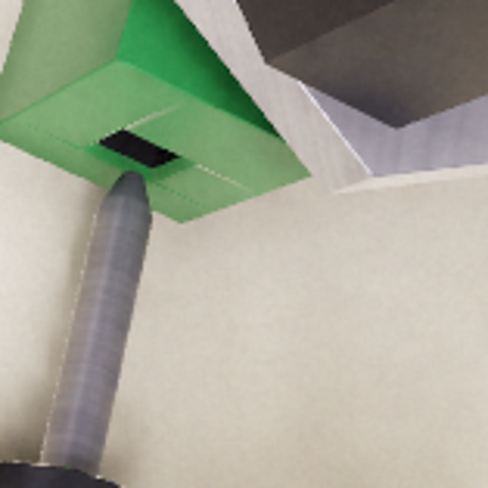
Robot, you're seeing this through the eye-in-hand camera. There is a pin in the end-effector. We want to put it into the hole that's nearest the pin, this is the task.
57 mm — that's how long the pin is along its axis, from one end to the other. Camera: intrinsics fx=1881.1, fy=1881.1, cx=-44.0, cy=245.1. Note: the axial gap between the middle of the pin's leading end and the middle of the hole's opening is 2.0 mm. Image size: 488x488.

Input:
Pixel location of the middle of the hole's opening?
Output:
[138, 153]

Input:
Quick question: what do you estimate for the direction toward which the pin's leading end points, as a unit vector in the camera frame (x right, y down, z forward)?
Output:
[0.23, -0.90, 0.37]

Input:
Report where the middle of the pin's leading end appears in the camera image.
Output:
[133, 173]

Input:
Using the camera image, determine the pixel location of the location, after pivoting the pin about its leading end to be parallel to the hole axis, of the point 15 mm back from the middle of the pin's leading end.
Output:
[87, 331]

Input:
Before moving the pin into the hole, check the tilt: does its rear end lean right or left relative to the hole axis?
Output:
right

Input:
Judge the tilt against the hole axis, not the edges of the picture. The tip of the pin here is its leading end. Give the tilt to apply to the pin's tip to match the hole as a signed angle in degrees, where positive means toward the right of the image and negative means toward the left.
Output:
+4°

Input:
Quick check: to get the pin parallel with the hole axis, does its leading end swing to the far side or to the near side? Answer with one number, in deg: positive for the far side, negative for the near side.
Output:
-3

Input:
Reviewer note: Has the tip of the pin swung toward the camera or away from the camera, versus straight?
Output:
The tip has swung 3° away from the camera.

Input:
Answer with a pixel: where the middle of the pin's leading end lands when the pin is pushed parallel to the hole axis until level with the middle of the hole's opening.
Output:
[139, 153]

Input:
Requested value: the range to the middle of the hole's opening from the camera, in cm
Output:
16.6 cm

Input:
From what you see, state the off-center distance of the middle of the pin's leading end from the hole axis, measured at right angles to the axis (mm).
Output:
0.1
